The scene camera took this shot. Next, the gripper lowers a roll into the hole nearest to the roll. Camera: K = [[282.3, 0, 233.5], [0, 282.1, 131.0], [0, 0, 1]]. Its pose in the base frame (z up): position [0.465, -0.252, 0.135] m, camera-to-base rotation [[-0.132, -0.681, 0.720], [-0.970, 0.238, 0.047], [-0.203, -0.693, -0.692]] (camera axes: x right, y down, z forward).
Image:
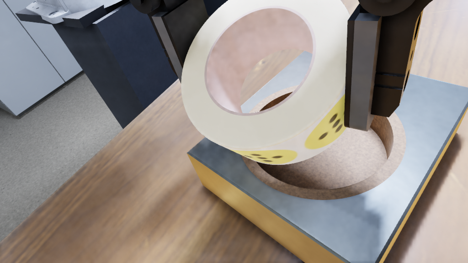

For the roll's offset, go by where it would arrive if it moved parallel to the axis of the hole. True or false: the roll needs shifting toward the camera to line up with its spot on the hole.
False
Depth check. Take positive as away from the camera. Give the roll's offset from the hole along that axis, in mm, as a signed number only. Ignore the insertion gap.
-5
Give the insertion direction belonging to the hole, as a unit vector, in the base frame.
[0.00, 0.00, -1.00]
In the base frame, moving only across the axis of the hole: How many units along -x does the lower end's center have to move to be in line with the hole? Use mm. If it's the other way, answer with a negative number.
-1
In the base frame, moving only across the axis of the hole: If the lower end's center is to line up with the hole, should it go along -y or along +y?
-y
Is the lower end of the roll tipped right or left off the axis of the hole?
Right
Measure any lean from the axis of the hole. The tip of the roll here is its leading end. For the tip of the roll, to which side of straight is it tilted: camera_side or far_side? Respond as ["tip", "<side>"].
["tip", "far_side"]
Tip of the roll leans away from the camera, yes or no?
Yes
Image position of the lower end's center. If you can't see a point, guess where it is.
(281, 90)
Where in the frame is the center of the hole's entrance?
(315, 130)
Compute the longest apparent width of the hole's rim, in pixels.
145 px
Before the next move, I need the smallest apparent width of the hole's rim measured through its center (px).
101 px
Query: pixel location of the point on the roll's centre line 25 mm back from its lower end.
(257, 62)
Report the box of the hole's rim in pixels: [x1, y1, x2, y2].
[248, 88, 393, 189]
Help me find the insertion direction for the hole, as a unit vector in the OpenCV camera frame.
[0.20, 0.69, 0.69]
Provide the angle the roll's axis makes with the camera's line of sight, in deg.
31°
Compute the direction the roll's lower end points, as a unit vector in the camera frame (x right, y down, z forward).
[0.47, 0.28, 0.84]
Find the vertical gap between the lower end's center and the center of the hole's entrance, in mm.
30 mm
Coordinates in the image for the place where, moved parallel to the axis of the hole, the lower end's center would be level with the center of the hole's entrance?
(286, 138)
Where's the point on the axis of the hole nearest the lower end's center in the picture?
(315, 81)
